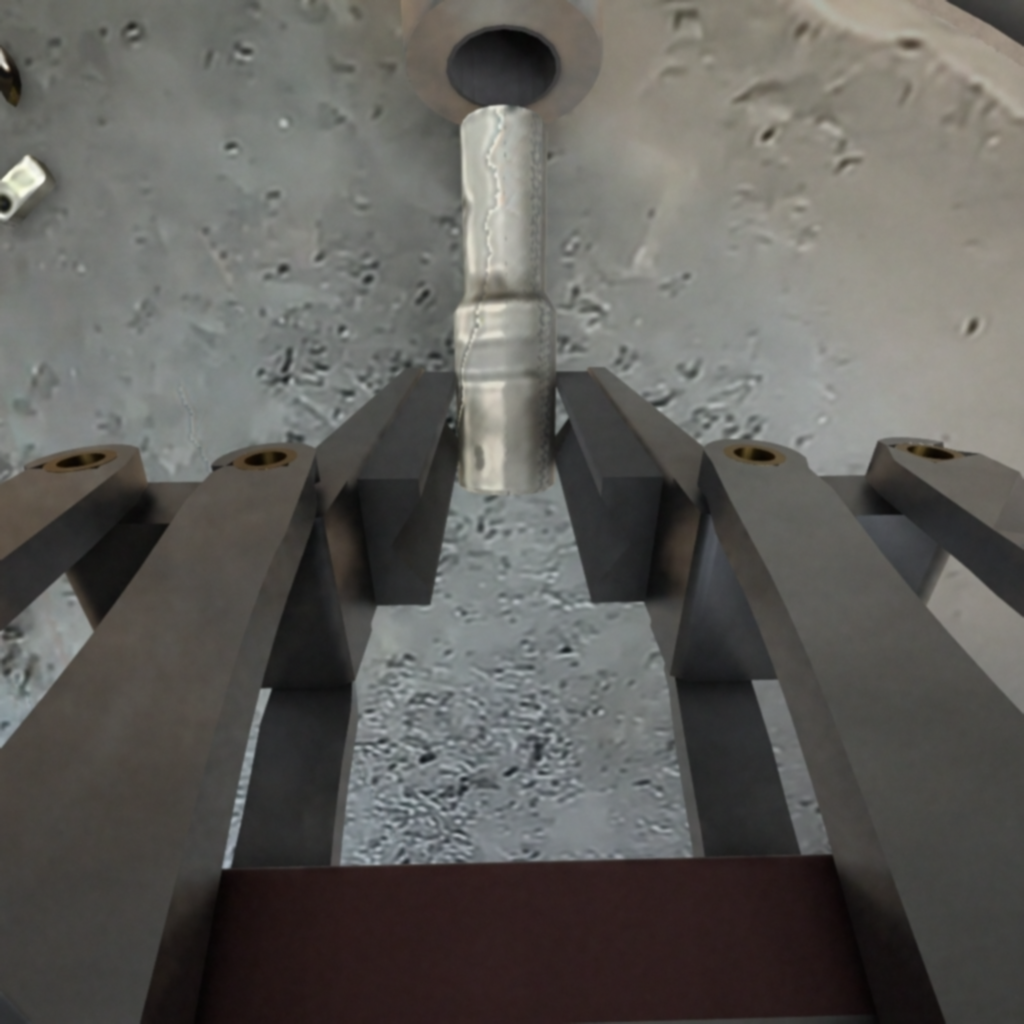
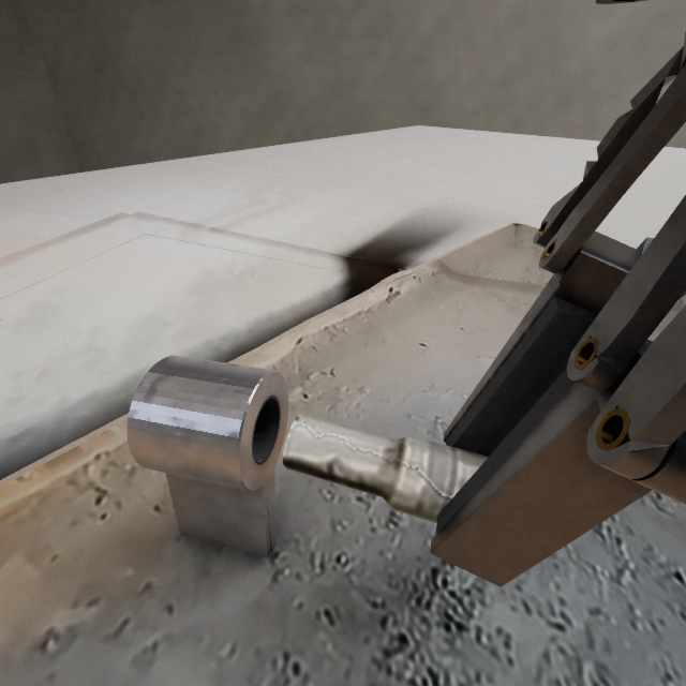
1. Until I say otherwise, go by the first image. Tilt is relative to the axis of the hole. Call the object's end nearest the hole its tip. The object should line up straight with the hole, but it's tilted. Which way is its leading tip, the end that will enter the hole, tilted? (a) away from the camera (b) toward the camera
b

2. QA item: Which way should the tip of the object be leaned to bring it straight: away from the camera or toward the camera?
The tip should be leaned 7° away from the camera.

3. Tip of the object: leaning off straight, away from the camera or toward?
Toward

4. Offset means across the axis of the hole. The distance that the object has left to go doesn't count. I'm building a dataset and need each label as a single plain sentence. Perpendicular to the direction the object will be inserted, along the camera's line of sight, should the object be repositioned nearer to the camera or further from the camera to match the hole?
It should be repositioned nearer to the camera.

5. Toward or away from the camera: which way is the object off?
Away from the camera
